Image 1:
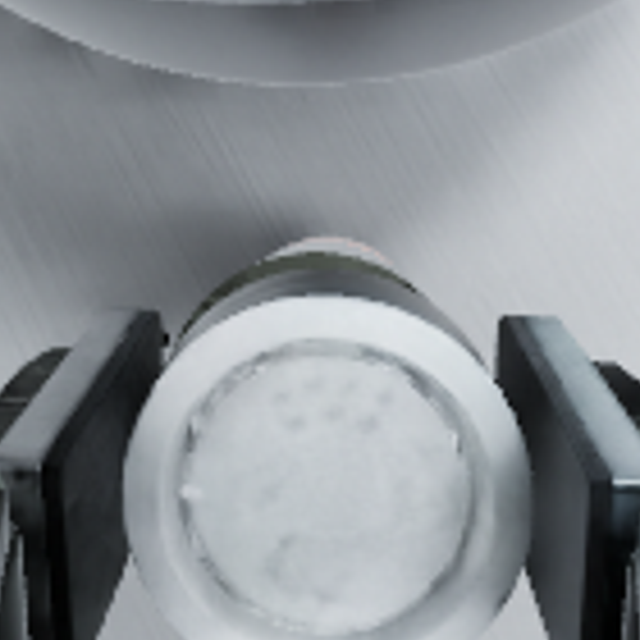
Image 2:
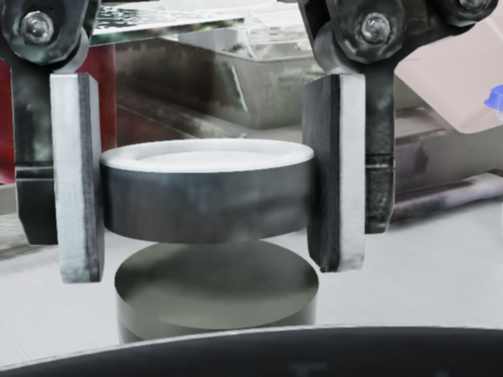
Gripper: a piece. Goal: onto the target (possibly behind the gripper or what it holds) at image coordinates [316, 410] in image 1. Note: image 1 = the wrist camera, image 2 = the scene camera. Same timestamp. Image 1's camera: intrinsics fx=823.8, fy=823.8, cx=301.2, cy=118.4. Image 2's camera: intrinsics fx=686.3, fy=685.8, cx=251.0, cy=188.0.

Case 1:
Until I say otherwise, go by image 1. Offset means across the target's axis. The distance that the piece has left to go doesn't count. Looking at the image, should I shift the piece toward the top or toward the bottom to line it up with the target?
Shift it toward the top of the image.

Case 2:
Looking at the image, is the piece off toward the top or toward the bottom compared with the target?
It's off toward the bottom of the image.

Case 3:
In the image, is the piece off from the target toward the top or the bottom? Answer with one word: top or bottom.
bottom

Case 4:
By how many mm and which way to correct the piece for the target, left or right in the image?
1.6 mm left

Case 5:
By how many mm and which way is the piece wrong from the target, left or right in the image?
1.6 mm right

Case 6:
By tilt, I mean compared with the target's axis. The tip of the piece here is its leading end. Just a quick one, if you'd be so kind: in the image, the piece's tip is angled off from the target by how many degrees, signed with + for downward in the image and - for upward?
-9.5°

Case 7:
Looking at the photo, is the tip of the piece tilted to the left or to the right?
To the left.

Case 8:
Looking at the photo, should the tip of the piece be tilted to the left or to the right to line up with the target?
To the right.

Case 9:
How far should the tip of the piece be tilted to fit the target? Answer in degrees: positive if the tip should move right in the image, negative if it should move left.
+1.6°
